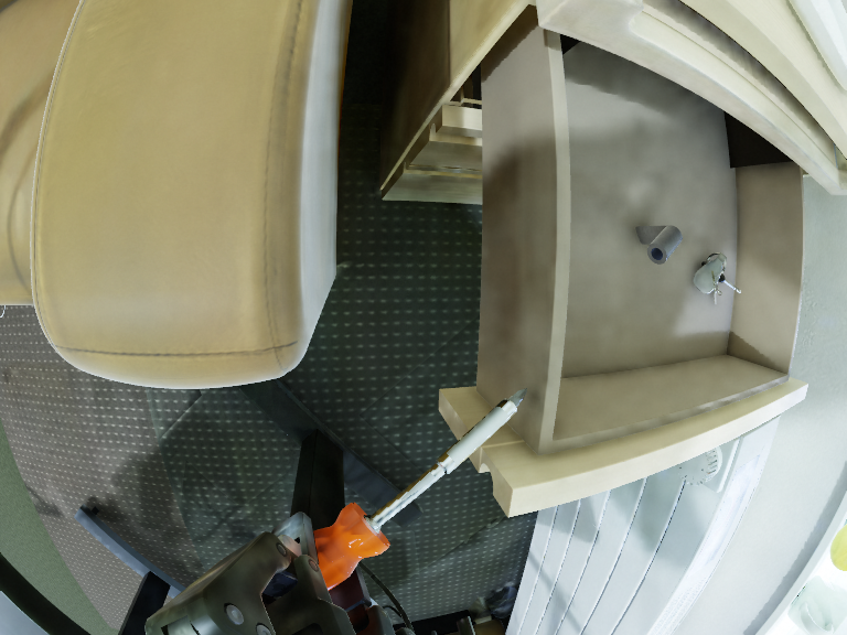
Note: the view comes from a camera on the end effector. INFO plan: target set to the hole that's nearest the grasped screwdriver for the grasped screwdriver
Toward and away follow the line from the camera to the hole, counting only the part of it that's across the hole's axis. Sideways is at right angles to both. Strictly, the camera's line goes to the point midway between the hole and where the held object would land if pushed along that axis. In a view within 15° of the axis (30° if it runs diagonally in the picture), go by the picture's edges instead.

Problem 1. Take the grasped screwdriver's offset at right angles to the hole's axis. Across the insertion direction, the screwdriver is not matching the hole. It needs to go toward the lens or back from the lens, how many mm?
Toward the lens, 2 mm.
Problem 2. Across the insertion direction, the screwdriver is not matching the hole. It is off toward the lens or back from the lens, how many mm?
Back from the lens, 2 mm.
